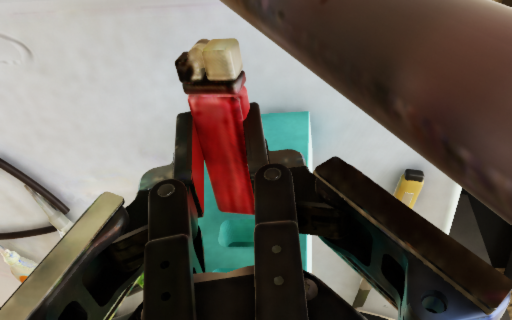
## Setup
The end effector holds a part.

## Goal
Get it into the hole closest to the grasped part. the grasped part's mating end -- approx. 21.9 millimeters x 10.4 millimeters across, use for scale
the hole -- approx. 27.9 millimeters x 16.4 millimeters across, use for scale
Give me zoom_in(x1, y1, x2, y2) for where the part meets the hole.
zoom_in(150, 0, 420, 270)
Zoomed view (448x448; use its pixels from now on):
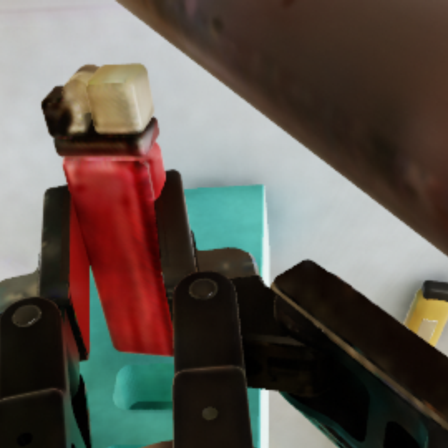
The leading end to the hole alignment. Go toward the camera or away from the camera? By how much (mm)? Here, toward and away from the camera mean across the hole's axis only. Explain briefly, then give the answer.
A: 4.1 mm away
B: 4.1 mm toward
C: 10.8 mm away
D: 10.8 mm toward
Leading end at (153, 346), hole at (164, 386)
Gap along the axis ≈ 11.5 mm
Pushed straight in, it lands at (160, 375)
Its miss has a component of 11.1 px away from the camera
Scale that way ≈ 2.7 px/mm
Offset = 11.1 / 2.7 = 4.1 mm
So: B
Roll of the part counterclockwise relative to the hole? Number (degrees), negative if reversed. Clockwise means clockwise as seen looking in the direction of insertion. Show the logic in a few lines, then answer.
Across its leading end, its midline runs from (118, 343) to (190, 349)
Matched to the hole, that would run from (116, 348) to (191, 345)
So it's rolled about 10° clockwise
So: -10
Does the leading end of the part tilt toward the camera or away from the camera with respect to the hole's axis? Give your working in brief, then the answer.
If it were straight, the part would be seen about 45° from end-on
It's seen about 49° from end-on
Its rear end leans 49 - 45 = 4° away from the camera, so its leading end points toward the camera
So: toward
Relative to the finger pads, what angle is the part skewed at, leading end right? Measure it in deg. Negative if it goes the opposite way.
1
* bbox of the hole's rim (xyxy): [109, 362, 216, 410]
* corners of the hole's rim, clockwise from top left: (119, 364), (216, 362), (212, 409), (109, 410)
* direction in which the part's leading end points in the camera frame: [0.16, 0.80, 0.58]
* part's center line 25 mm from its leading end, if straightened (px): (138, 276)
